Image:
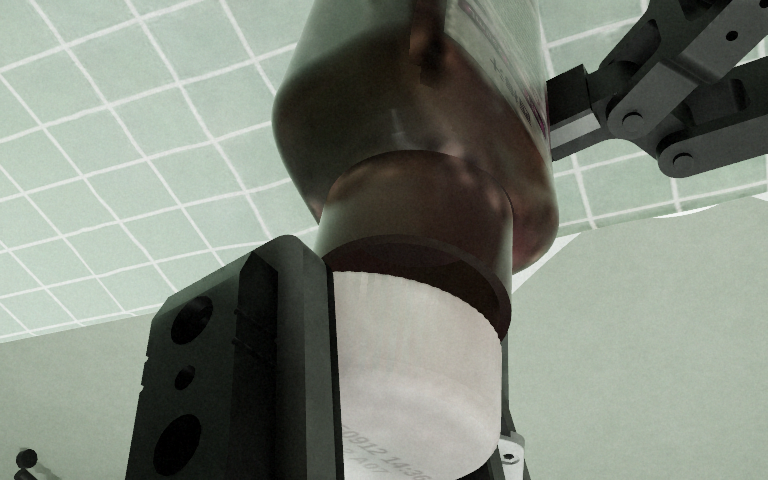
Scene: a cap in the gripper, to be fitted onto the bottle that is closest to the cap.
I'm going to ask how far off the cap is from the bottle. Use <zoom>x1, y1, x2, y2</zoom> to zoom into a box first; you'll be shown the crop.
<zoom>210, 40, 650, 480</zoom>
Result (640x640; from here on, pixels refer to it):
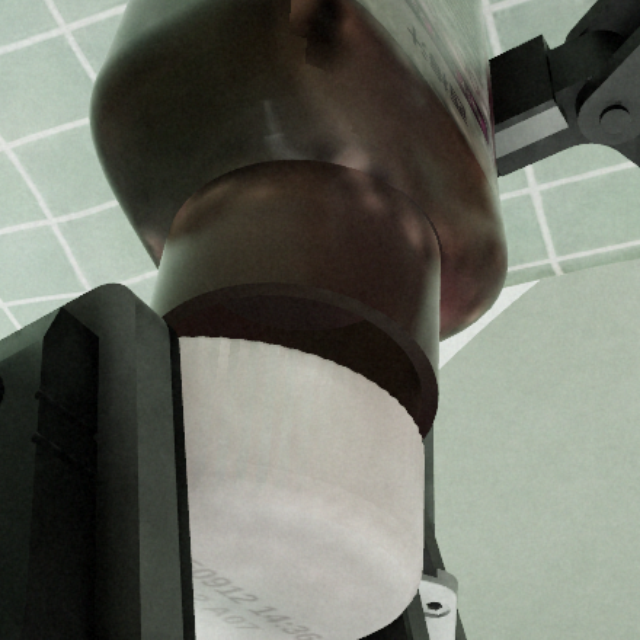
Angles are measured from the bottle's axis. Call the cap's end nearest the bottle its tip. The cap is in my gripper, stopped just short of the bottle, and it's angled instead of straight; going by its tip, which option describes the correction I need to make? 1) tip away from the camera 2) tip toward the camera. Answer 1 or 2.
1
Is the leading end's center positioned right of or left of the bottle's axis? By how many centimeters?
Left, 0.51 cm
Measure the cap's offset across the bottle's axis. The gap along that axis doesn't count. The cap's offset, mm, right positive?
-5.1 mm
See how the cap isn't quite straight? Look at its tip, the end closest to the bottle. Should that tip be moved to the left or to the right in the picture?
Right
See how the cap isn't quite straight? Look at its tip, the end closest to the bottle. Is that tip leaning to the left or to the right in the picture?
Left
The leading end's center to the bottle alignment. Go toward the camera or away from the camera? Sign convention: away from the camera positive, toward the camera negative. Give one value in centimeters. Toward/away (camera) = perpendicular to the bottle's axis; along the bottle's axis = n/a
-0.06
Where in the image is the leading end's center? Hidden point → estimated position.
(229, 445)
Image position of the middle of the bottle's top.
(283, 396)
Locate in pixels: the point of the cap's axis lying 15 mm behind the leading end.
(214, 577)
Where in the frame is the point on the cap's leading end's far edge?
(219, 526)
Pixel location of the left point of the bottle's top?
(130, 374)
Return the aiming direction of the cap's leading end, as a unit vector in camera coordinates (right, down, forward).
[0.09, -0.79, 0.60]
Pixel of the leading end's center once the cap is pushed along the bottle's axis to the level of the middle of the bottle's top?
(237, 393)
